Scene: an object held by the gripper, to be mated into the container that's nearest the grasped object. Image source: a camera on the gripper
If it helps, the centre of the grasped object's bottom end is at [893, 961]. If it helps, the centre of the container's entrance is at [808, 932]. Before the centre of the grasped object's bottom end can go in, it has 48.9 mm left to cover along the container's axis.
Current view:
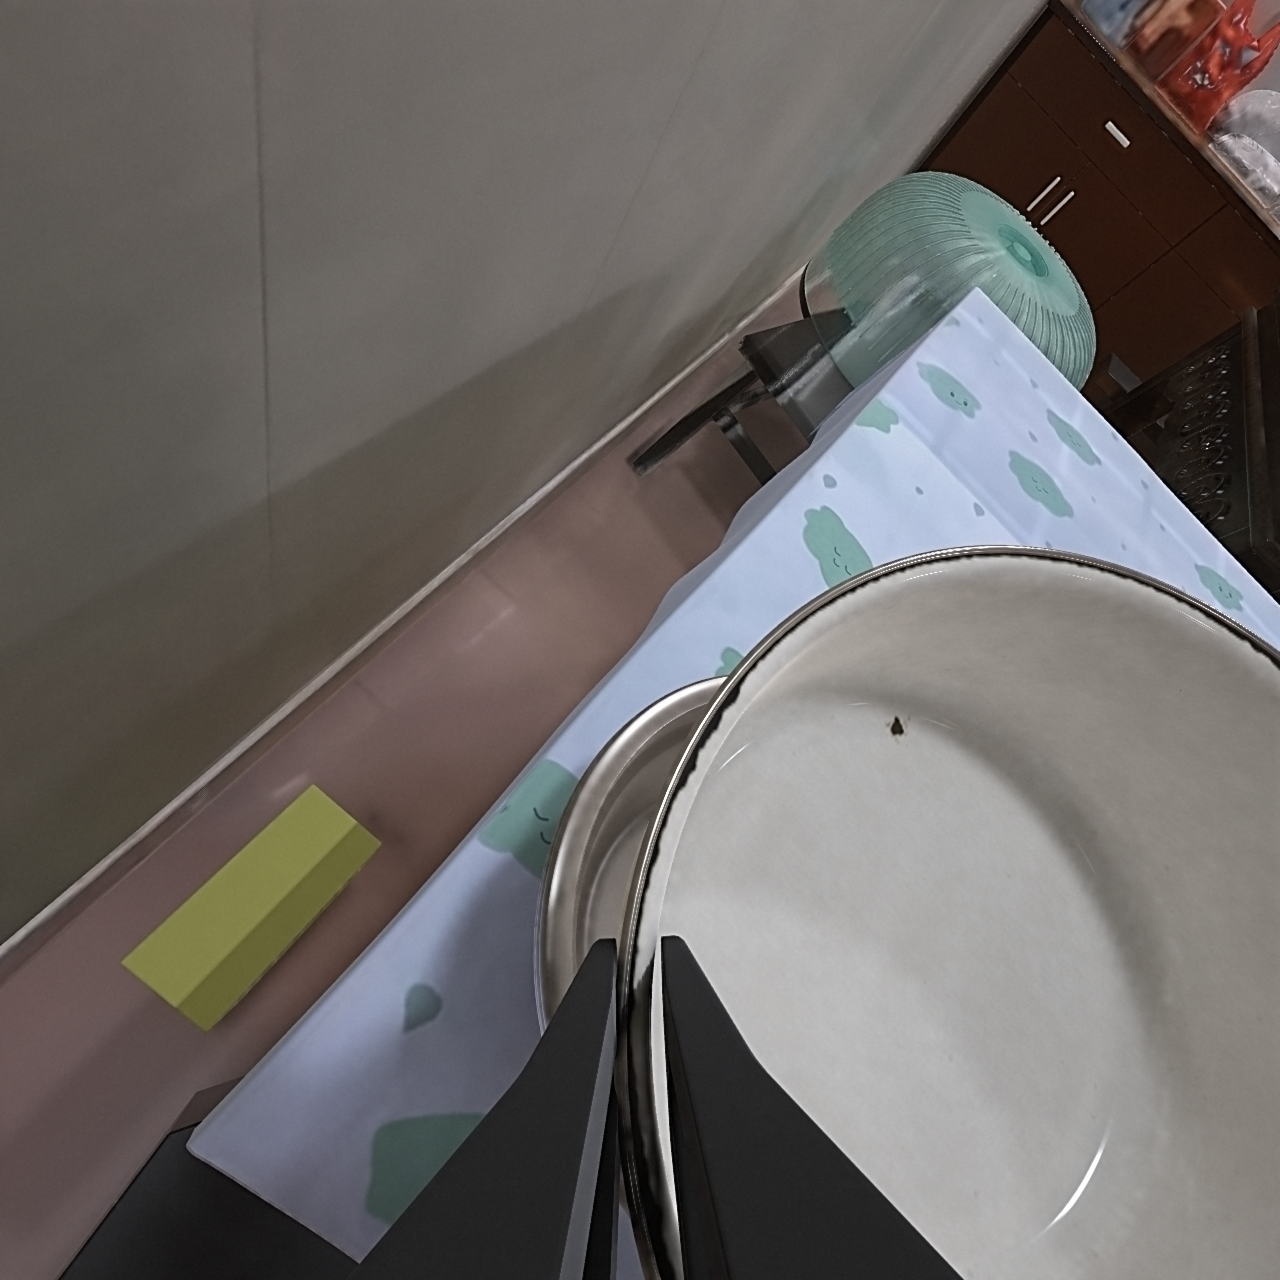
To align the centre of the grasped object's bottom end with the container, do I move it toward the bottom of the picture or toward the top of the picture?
up

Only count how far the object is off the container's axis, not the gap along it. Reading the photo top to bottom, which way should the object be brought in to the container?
Toward the top
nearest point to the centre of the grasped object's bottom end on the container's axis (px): [926, 928]

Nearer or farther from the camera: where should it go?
farther

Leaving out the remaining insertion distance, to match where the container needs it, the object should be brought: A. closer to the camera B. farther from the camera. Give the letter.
B
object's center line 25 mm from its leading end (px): [955, 975]
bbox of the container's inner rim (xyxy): [570, 692, 993, 1268]

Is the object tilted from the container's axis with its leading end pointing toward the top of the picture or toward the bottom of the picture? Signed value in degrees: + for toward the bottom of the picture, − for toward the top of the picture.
-6

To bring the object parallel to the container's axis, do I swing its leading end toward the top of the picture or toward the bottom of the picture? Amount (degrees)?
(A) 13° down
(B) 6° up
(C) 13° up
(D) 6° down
D
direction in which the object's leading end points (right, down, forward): [-0.18, 0.33, 0.93]
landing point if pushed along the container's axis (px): [776, 959]
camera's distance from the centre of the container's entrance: 24.1 cm
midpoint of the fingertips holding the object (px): [639, 969]
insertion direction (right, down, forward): [-0.43, 0.39, 0.81]

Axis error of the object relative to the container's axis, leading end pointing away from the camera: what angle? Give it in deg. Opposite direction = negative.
+15

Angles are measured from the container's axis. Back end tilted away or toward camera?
toward
